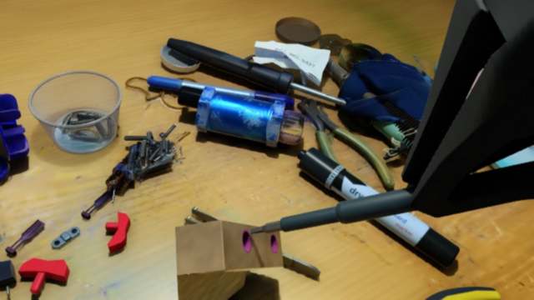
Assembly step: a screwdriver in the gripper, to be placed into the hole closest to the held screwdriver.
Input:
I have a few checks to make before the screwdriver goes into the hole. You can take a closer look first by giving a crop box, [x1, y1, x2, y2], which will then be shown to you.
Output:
[220, 170, 320, 270]
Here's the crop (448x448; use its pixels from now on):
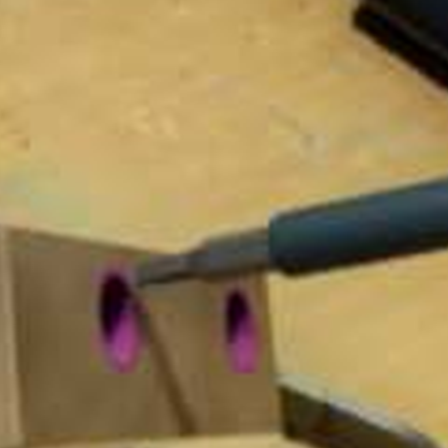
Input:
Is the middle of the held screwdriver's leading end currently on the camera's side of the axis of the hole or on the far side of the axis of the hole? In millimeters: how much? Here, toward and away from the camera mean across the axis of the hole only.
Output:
far side, 3.3 mm
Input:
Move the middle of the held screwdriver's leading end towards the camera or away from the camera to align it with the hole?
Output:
towards
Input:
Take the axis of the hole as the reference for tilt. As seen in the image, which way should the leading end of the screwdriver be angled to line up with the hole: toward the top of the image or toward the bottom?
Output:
top
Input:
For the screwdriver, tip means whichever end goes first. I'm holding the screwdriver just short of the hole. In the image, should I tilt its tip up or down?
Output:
Up
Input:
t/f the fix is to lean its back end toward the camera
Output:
false
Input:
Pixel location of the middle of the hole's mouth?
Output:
(118, 317)
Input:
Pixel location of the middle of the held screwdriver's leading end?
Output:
(136, 276)
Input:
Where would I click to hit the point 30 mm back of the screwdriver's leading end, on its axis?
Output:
(388, 225)
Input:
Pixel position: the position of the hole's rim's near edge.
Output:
(101, 320)
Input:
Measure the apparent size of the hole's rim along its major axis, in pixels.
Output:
89 px
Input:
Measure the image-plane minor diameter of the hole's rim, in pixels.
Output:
35 px
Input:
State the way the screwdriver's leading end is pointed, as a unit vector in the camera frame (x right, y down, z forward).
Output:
[-0.90, 0.25, 0.37]
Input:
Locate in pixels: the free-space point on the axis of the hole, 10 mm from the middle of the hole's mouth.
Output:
(203, 306)
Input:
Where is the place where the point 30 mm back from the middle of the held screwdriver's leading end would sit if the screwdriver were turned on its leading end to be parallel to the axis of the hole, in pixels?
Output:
(395, 239)
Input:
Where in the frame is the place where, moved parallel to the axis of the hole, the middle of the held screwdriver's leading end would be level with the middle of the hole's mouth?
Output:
(125, 277)
